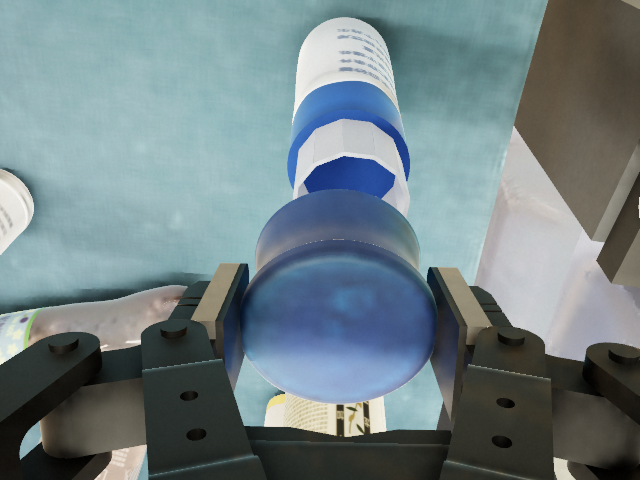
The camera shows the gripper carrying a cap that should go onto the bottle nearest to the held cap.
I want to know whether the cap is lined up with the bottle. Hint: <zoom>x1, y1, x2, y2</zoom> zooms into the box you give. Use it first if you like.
<zoom>140, 120, 430, 410</zoom>
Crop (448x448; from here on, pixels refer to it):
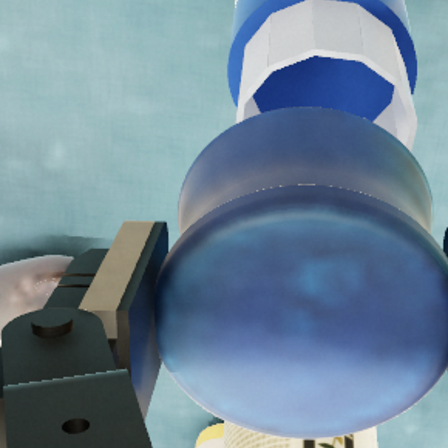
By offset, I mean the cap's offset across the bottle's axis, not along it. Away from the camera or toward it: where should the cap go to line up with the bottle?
Away from it
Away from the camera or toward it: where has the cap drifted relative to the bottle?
Toward it
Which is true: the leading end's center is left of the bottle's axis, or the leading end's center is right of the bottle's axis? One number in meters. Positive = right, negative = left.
-0.0043
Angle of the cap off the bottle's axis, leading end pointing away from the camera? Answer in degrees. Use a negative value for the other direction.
1
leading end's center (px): x=305, y=218
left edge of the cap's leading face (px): x=178, y=221
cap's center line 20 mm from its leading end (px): x=305, y=286
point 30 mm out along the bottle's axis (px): x=328, y=212
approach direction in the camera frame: [0.02, -0.54, 0.84]
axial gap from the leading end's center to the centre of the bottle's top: 0.0341 m
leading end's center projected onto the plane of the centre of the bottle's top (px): x=304, y=128
